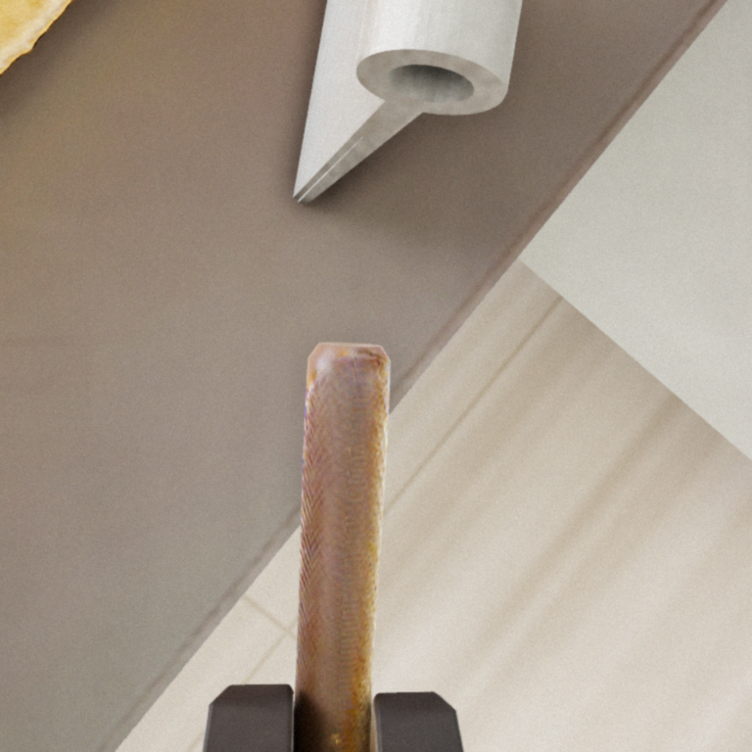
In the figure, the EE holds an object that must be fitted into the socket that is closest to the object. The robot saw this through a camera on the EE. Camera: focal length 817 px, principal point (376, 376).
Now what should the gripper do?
Swing the object's back end 7 deg left and 8 deg toward the camera, pivoting on its leading end. Shift the object 4 mm right. Then slide it straight in.
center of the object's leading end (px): (350, 344)
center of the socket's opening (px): (430, 84)
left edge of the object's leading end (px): (308, 342)
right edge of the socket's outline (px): (474, 92)
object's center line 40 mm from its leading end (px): (332, 720)
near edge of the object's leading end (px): (349, 347)
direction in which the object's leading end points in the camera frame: [0.05, -0.99, -0.10]
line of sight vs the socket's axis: 67 deg
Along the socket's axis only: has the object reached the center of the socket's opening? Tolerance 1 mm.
no
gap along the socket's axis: 28 mm
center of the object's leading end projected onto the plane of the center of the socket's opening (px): (395, 77)
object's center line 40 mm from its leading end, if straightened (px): (282, 741)
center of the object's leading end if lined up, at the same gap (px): (385, 350)
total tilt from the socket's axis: 11 deg
